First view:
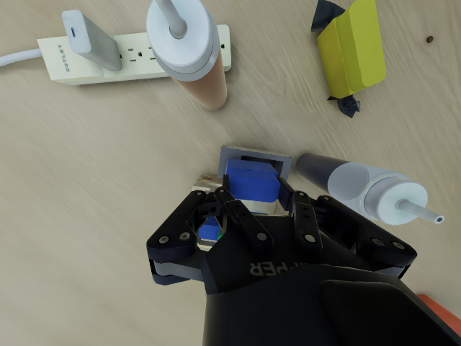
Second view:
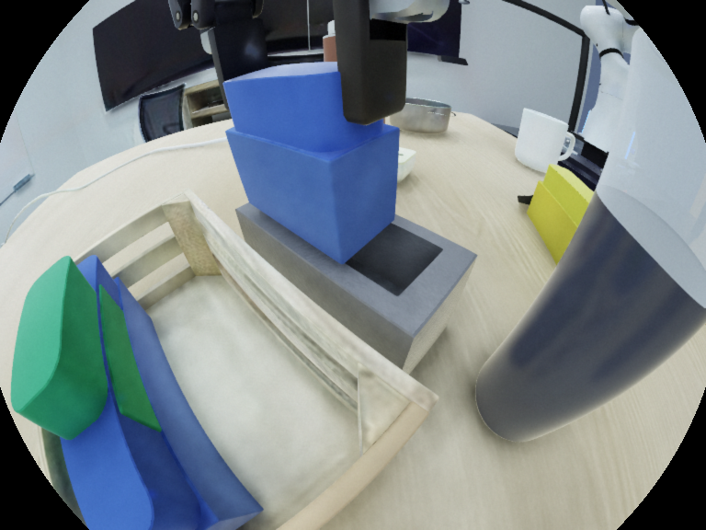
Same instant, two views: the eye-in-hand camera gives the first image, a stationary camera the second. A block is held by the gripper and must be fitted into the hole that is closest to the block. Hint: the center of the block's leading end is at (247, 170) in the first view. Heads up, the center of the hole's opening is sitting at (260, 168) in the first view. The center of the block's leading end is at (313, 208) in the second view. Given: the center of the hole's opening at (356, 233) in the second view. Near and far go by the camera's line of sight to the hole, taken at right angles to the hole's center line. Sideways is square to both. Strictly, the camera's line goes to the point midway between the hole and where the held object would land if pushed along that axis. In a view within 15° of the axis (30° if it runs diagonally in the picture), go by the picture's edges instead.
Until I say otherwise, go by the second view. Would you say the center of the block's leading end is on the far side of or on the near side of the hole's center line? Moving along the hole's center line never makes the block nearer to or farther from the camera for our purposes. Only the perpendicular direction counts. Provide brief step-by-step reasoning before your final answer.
The second view: leading end at (313, 208), hole at (356, 233)
The first view: leading end at (247, 170), hole at (260, 168)
Let g be the gap along the axis, d the offset away from the second view's camera, and s the offset to the right in the second view
s ≈ -17.2 mm
In the second view it looks 11.0 mm out along the axis: 0.8 g + 0.59 d + 0.06 s = 11.0
In the first view it looks -9.7 mm out along the axis: 0.3 g - 0.95 d + 0.01 s = -9.7
Solving: g = 6.2 mm, d = 12.0 mm
Answer: Far side

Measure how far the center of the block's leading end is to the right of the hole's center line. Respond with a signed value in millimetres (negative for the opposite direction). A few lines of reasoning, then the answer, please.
Leading end at (313, 208), hole at (356, 233)
Gap along the axis ≈ 6.1 mm
Pushed straight in, it lands at (315, 220)
Its miss has a component of 40.7 px left
Scale that way ≈ 2.37 px/mm
Offset = 40.7 / 2.37 = 17.2 mm
Answer: -17.2

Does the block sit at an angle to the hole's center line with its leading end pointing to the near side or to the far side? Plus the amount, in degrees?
6° to the far side

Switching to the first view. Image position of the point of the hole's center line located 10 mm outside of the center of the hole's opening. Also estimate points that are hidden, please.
(261, 170)

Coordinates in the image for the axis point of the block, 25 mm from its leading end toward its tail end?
(249, 177)

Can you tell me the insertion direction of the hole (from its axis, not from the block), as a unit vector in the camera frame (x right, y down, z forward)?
[0.01, -0.26, 0.96]

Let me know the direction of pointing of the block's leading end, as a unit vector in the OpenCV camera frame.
[-0.01, -0.38, 0.93]

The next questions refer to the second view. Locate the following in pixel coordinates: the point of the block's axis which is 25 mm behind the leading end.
(304, 155)

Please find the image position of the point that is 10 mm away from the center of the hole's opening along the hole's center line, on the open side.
(356, 212)

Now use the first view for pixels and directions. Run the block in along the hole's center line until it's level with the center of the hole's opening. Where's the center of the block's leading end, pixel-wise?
(246, 169)
